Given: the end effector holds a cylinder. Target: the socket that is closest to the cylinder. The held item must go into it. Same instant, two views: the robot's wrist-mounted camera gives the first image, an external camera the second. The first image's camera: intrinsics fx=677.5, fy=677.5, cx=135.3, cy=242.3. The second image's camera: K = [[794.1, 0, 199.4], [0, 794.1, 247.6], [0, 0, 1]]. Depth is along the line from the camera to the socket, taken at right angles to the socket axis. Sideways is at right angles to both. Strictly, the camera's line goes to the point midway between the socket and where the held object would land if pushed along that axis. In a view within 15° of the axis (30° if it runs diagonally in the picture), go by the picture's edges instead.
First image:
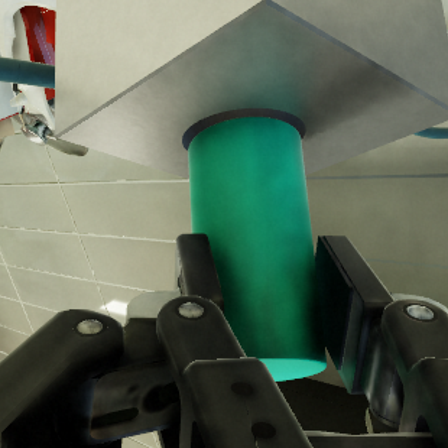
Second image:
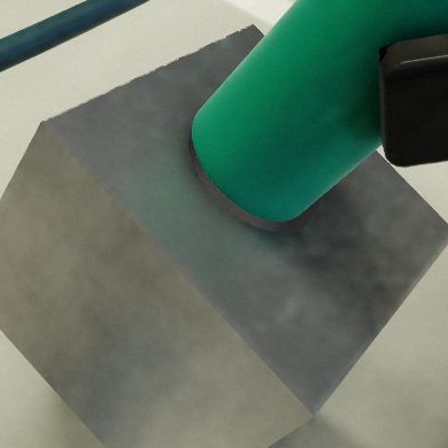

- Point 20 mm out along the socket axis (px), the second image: (310, 105)
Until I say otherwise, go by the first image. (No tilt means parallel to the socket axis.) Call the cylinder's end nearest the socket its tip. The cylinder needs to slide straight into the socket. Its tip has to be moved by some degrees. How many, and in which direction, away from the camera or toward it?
5 degrees, toward the camera.
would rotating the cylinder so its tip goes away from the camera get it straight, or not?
no
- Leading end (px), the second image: (250, 161)
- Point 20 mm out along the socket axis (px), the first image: (248, 207)
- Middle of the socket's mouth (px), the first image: (243, 137)
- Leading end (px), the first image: (243, 145)
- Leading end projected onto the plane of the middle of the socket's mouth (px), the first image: (243, 141)
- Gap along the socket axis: 1 mm
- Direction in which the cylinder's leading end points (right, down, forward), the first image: [-0.02, -0.93, 0.37]
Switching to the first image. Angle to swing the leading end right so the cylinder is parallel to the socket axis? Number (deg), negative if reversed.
1
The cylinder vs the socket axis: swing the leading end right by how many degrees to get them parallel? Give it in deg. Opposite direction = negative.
1
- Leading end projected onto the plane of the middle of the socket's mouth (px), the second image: (247, 165)
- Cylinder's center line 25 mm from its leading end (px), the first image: (251, 230)
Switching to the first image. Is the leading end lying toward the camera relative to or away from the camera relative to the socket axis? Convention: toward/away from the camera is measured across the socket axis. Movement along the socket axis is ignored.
Away
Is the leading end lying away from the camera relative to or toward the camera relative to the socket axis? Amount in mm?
2 mm away
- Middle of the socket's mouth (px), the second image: (256, 167)
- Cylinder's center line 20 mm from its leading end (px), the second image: (311, 101)
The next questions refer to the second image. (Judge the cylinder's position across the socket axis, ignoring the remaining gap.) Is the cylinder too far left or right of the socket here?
left
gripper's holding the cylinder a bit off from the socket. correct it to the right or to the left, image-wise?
to the right
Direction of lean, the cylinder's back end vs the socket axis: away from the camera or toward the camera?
Away
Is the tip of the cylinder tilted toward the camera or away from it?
toward
